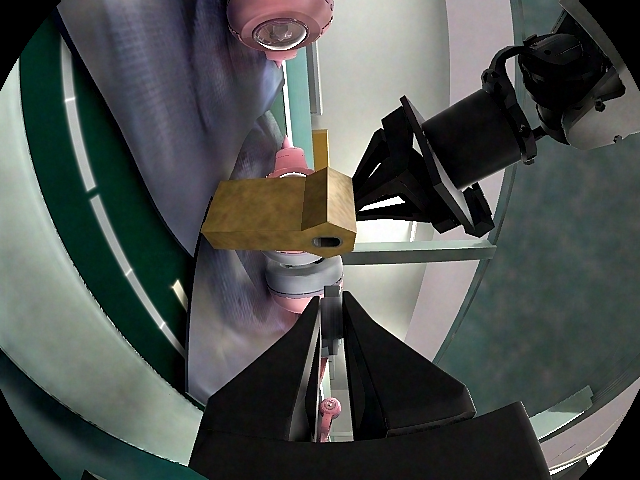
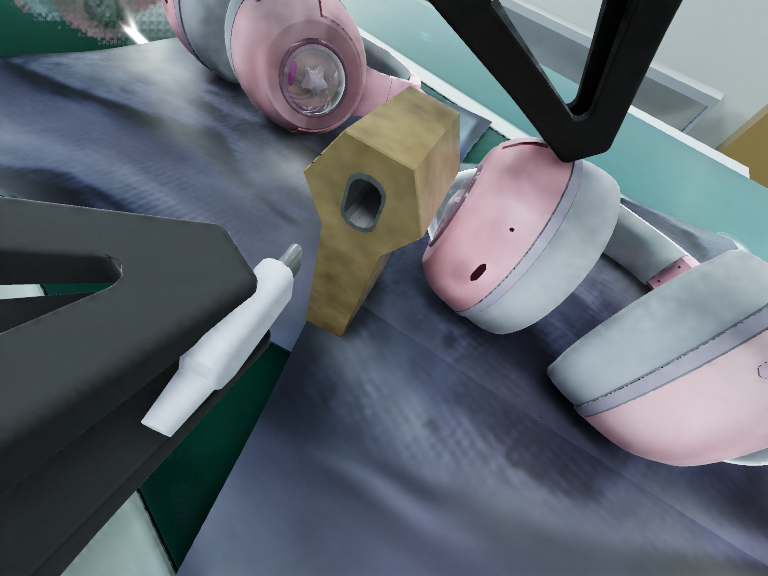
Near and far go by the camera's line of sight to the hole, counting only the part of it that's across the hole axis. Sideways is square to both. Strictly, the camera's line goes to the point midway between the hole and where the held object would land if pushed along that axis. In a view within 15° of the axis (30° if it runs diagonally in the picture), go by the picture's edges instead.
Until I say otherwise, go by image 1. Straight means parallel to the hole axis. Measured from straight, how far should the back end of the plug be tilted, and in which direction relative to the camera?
4.7°, toward the camera
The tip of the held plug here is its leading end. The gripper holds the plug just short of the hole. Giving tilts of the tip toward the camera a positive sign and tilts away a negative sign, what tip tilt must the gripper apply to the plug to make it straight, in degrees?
-4.7°
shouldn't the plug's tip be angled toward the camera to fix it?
no
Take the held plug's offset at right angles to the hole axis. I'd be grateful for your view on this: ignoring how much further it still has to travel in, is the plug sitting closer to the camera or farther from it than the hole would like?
closer
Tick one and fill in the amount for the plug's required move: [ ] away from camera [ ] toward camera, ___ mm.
Away from camera, 1.9 mm
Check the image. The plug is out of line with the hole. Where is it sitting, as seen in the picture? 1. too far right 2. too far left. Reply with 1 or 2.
1
